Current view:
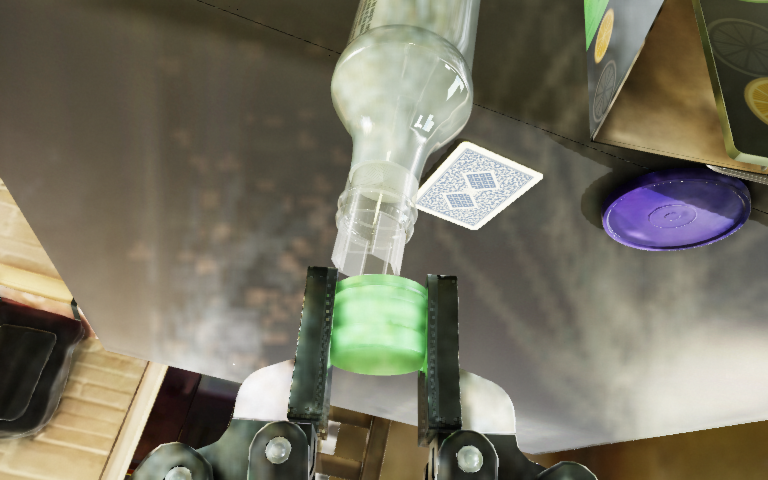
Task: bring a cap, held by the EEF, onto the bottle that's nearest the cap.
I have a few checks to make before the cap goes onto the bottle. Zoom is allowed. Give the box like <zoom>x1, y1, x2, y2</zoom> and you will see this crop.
<zoom>270, 160, 510, 400</zoom>
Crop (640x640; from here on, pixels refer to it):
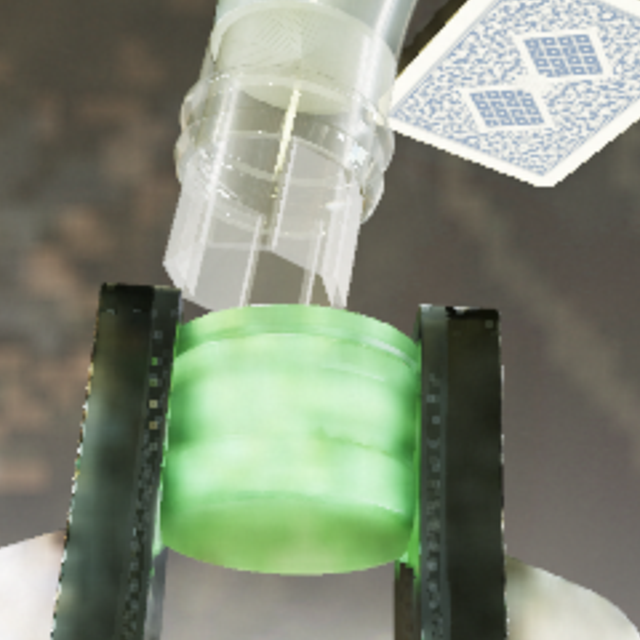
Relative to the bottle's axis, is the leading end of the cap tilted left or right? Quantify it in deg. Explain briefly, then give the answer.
Leading end at (293, 359)
10 mm back along its center line: (288, 459)
If it were straight, that would be at (274, 457)
The difference has a component of 14.3 px right
At about 10.81 px/mm, that's 14.3 / 10.81 = 1.3 mm
Its rear end leans asin(1.3 / 10) = 7° that way, so its leading end points left
Final answer: 7 degrees left
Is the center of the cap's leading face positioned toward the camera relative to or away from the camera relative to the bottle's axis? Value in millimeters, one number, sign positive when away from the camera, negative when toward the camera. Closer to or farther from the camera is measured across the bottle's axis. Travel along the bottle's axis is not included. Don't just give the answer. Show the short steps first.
Leading end at (293, 359), bottle at (254, 286)
Gap along the axis ≈ 13.3 mm
Pushed straight on, it lands at (315, 240)
Its miss has a component of 57.0 px toward the camera
Scale that way ≈ 4.39 px/mm
Offset = 57.0 / 4.39 = 13.0 mm
Final answer: -13.0
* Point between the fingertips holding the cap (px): (292, 332)
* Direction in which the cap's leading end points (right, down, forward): [0.04, -0.87, 0.50]
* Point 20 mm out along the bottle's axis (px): (218, 458)
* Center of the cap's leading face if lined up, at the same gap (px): (231, 398)
